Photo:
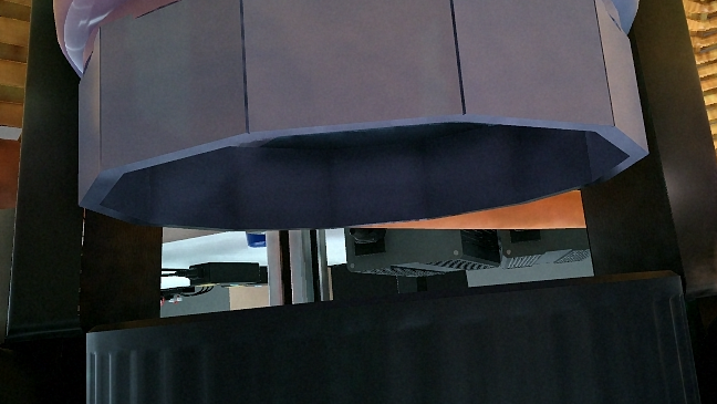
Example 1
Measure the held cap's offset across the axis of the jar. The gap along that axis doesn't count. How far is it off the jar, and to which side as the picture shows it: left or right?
0.7 mm to the right
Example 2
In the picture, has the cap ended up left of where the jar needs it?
No
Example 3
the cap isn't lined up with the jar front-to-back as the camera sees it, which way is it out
back, away from the camera
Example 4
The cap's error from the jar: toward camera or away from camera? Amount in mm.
Away from camera, 7.9 mm.
